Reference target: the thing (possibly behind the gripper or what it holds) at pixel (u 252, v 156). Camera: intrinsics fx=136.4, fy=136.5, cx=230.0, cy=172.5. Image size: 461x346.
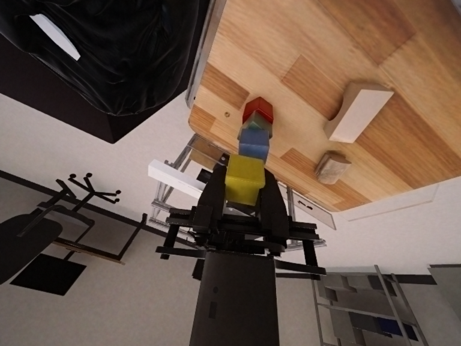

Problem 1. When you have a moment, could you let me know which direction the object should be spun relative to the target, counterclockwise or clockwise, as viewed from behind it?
Counterclockwise
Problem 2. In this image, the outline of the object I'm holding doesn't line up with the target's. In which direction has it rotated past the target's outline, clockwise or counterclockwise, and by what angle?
Clockwise, 8°.
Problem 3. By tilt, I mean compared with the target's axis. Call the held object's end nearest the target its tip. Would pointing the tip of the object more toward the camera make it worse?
No
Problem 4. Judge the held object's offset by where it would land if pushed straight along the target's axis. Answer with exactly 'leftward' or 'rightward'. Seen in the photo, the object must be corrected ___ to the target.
rightward
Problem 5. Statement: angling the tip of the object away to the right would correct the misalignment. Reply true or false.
true
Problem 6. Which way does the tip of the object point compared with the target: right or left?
Left
